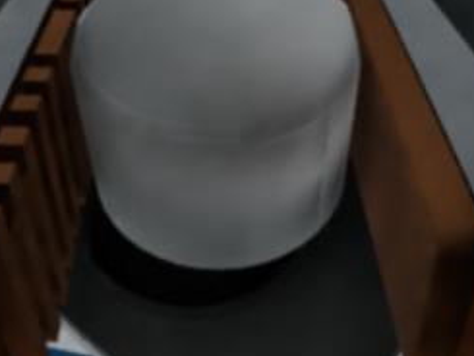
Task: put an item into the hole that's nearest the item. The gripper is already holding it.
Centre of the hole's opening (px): x=191, y=192
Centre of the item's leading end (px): x=220, y=164
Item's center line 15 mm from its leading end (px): x=215, y=57
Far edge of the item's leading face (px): x=213, y=80
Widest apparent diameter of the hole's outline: 240 px
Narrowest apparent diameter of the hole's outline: 212 px
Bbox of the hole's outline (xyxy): [72, 93, 312, 306]
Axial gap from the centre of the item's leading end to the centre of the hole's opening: 6.2 mm
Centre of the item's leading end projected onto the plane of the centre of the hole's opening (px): x=220, y=189
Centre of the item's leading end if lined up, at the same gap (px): x=189, y=167
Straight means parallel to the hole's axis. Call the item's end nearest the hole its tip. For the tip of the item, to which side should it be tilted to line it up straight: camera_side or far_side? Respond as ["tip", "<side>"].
["tip", "far_side"]
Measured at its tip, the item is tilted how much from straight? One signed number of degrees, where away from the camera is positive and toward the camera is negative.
-13°
